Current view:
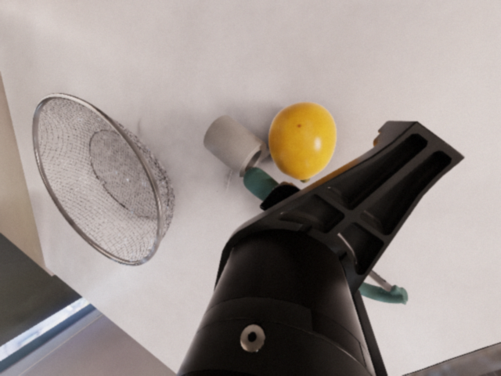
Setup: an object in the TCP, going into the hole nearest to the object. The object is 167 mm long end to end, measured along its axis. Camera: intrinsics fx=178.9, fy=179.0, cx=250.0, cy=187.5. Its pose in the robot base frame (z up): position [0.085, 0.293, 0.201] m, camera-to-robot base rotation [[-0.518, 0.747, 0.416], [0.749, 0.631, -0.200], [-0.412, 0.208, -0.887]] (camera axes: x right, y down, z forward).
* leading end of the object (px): [246, 172]
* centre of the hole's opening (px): [253, 161]
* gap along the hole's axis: 1.4 mm
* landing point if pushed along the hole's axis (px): [245, 171]

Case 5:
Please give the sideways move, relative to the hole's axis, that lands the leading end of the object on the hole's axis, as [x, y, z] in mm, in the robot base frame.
[-12.8, 0.0, -2.7]

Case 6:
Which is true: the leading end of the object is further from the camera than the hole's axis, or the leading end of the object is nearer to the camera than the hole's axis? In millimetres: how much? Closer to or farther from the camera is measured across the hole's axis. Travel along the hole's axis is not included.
Hard to tell from this view: probably between 6.0 mm nearer and 9.0 mm further. I'd look again from closer, or from another side.

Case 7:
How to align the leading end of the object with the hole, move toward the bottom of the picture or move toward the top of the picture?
up

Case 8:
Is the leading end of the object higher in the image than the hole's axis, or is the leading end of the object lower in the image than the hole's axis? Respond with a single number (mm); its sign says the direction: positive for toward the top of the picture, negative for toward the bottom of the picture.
-12.9

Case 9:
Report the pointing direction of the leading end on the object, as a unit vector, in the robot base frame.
[0.01, -1.00, -0.03]

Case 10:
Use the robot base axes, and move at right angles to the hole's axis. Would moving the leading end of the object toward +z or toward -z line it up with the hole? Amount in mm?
Can't tell exactly from this view: somewhere between 10.0 mm -z and 0.0 mm. A closer look or another angle would help.
